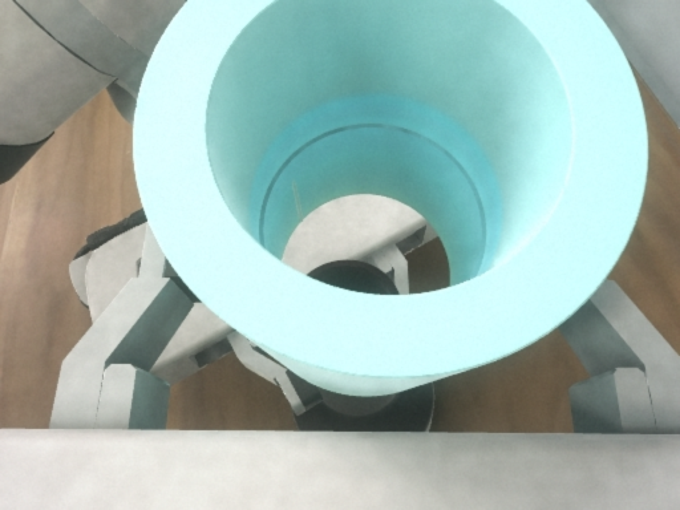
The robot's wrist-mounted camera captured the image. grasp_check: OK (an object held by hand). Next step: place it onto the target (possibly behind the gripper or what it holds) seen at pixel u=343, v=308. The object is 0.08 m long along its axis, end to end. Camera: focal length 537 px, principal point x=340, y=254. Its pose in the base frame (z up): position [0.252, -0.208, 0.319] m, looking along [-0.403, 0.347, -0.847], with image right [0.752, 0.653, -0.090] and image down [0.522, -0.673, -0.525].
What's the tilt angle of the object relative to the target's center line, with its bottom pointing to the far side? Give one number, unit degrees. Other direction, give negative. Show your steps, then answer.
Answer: If it were straight, the object would be seen about 30° from end-on
It's seen about 14° from end-on
Its rear end leans 30 - 14 = 16° to the near side, so its bottom points to the far side
Answer: 16
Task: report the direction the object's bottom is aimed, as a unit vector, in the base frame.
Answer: [-0.24, 0.15, -0.96]
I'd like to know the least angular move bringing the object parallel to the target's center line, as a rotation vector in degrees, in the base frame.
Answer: [-9, -14, 0]
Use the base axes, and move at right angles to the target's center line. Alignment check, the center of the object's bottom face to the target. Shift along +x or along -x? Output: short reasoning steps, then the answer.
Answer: Move right ≈ -8.2 mm, along [0.67, 0.74, 0.00]
Move to the far side ≈ 21.3 mm, along [-0.74, 0.67, 0.00]
x: -8.2 × 0.67 + 21.3 × -0.74 = -21.3 mm
Answer: -x
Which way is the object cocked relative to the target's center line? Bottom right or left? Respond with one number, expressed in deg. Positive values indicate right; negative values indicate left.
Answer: -3
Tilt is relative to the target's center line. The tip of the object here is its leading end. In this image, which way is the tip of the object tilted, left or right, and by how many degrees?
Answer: Left, 3 degrees
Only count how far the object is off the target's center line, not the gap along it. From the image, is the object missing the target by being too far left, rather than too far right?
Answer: No
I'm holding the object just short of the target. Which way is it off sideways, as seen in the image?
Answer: Right.
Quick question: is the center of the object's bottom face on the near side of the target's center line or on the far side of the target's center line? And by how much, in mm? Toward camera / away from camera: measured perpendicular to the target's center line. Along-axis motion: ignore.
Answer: near side, 21.3 mm
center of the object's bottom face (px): x=365, y=273
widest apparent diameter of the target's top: 116 px
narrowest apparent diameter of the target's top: 104 px
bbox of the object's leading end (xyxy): [245, 164, 483, 396]
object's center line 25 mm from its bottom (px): x=369, y=245
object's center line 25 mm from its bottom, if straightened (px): x=359, y=218
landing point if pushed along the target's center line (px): x=373, y=357
